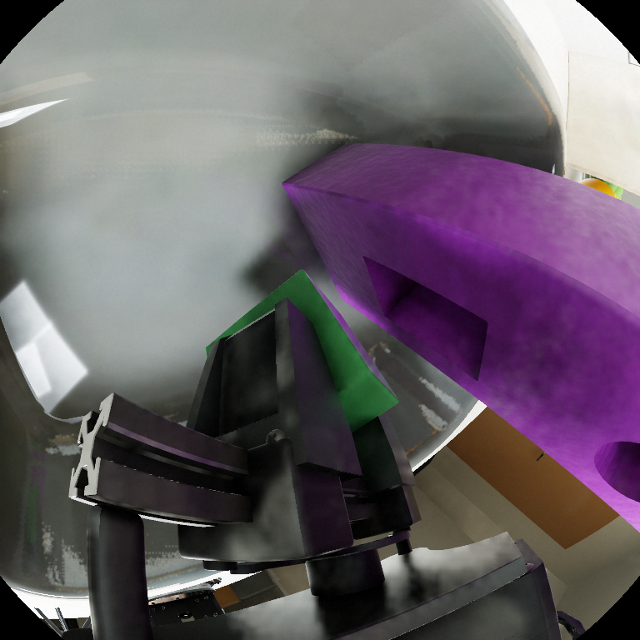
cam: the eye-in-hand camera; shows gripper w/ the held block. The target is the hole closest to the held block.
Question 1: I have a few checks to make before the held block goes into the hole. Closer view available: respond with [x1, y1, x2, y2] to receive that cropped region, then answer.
[260, 140, 590, 470]
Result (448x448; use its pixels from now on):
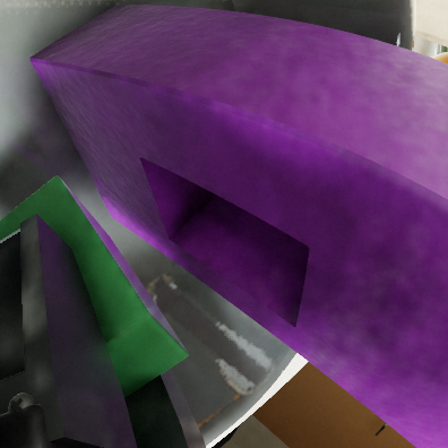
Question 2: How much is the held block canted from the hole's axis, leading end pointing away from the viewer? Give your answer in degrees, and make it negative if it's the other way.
-14.3
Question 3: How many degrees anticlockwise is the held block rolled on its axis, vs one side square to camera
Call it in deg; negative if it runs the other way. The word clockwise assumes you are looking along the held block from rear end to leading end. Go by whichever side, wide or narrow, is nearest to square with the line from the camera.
35.9
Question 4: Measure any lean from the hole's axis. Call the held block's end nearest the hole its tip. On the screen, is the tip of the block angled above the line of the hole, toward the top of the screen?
No
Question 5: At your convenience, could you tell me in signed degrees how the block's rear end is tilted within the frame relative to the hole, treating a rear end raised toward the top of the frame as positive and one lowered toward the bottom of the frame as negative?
+6.8°
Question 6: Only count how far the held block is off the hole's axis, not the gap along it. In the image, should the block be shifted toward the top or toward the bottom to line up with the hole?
Toward the bottom
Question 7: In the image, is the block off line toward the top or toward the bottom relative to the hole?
Toward the top
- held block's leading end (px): (123,263)
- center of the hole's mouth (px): (221,242)
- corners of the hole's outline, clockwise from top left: (138,156), (309,247), (295,327), (168,239)
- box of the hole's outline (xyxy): [138, 156, 309, 327]
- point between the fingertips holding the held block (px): (51,286)
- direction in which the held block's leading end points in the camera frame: [0.79, -0.60, -0.12]
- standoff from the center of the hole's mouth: 19.5 mm
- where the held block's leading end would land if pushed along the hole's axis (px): (190,201)
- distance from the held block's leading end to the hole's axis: 11.1 mm
